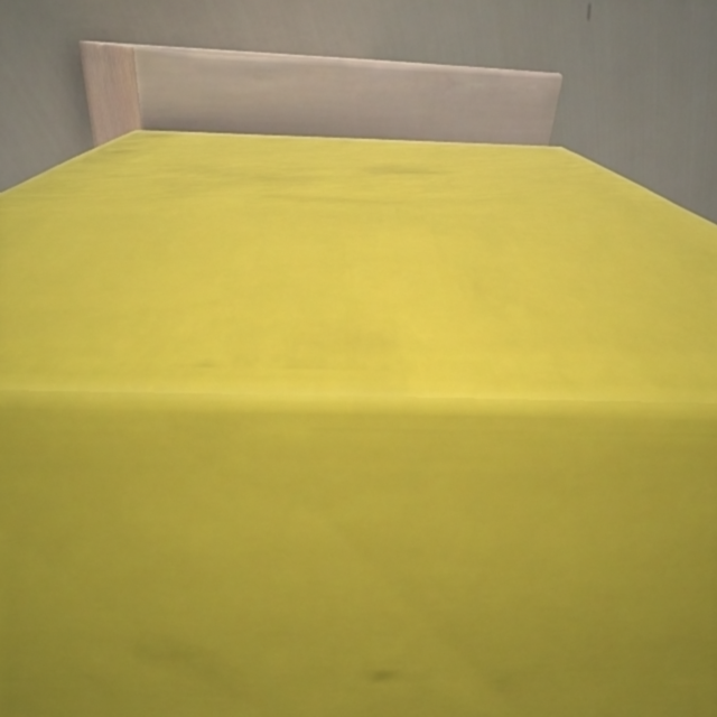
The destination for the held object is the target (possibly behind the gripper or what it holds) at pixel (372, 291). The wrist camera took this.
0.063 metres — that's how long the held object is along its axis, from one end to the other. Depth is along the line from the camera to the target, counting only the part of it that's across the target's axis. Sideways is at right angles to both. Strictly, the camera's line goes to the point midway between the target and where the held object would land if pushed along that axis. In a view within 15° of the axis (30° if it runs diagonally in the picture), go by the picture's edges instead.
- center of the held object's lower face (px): (345, 332)
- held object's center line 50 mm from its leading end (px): (351, 600)
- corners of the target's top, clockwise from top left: (129, 43), (567, 72), (496, 418), (181, 506)
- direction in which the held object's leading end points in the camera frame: [-0.03, -0.49, 0.87]
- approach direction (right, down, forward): [-0.47, -0.44, 0.77]
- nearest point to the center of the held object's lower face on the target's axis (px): (420, 325)
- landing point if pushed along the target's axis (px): (304, 295)

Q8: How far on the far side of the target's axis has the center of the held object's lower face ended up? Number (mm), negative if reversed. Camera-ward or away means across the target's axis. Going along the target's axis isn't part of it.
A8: -11.9

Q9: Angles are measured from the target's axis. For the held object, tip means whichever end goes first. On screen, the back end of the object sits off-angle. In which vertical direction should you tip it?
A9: Up

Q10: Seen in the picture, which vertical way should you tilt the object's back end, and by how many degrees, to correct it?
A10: Up, 18°

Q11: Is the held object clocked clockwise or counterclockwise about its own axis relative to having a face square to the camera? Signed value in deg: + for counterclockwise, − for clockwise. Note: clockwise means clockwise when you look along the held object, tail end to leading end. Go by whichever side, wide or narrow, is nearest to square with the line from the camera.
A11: -3

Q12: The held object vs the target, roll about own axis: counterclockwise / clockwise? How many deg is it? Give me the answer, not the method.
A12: counterclockwise, 1°

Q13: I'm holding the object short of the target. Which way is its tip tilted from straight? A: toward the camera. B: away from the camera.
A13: B
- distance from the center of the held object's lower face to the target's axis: 14.7 mm
